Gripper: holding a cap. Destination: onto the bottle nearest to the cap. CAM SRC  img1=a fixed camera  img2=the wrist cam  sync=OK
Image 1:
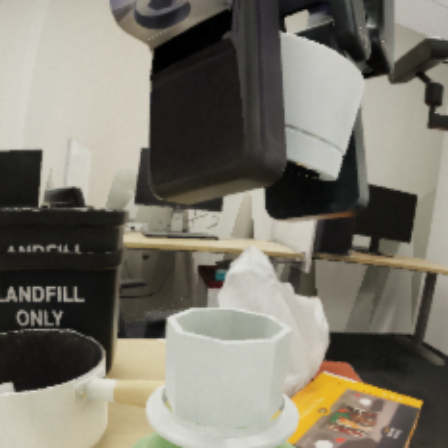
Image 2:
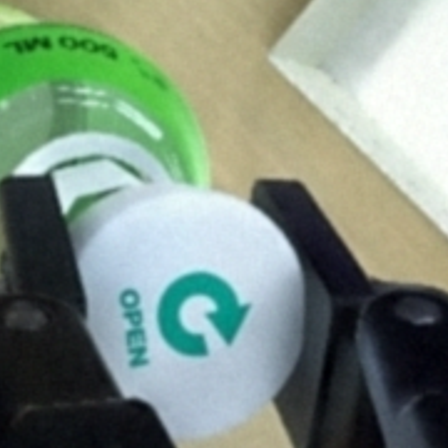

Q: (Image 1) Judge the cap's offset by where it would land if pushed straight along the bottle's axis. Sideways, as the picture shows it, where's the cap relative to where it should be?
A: Too far right

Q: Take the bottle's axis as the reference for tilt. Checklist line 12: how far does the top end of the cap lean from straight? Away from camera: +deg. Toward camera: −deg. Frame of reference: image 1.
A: -2°

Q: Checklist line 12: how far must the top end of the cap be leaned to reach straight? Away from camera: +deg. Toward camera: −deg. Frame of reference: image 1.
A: 2°

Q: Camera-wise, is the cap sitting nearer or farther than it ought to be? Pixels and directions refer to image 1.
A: farther

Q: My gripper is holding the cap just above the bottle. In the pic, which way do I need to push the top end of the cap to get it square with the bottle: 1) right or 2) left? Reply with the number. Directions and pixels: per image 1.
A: 2

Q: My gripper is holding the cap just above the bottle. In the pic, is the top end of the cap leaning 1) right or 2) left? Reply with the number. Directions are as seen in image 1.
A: 1

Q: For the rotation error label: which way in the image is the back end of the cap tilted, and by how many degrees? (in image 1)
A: Right, 9°
